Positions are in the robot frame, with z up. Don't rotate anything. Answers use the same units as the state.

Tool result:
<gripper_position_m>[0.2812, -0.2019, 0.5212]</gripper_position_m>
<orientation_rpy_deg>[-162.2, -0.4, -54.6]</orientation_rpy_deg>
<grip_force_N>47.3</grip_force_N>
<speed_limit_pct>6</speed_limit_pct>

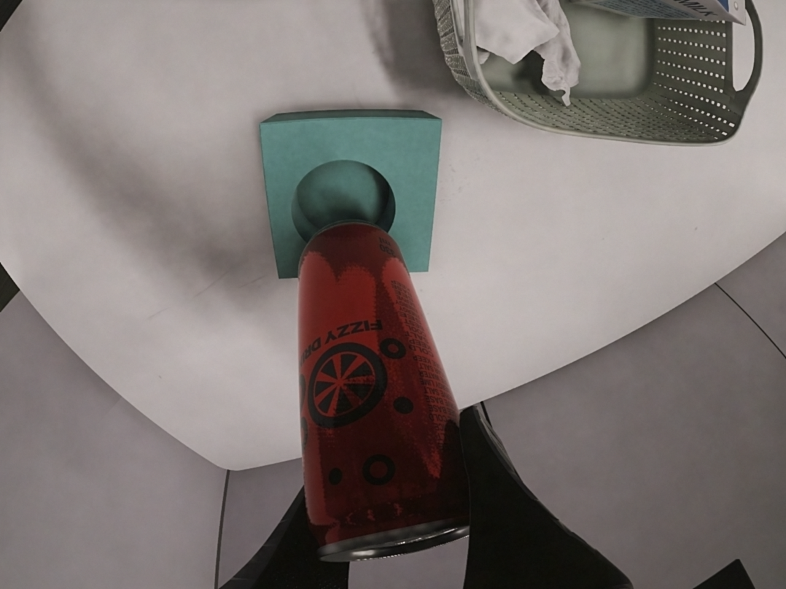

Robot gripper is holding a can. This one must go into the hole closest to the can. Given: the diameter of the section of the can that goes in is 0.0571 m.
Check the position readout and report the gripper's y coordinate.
-0.2019
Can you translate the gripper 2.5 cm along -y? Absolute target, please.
[0.2812, -0.2269, 0.5212]
